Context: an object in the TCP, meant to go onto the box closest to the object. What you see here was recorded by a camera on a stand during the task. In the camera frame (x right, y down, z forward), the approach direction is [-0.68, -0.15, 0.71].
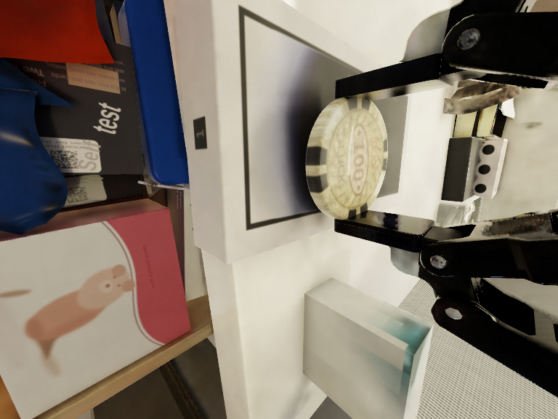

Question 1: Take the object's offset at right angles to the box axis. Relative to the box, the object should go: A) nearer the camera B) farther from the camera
B
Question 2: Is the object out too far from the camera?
No
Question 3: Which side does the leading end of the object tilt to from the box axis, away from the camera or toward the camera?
away
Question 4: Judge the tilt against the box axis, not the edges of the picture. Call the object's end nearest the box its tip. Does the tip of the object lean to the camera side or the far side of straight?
It leans to the far side, by 2.4°.
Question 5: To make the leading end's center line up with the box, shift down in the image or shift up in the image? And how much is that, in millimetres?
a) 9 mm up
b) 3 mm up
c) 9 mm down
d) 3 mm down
a
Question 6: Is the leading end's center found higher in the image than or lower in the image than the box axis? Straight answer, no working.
lower
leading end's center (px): (346, 161)
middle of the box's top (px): (354, 143)
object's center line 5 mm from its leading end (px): (355, 161)
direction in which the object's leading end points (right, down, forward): [-0.65, -0.17, 0.74]
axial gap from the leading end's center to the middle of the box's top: 11 mm
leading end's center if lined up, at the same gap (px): (373, 141)
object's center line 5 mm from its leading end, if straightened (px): (355, 161)
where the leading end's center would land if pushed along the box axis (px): (326, 161)
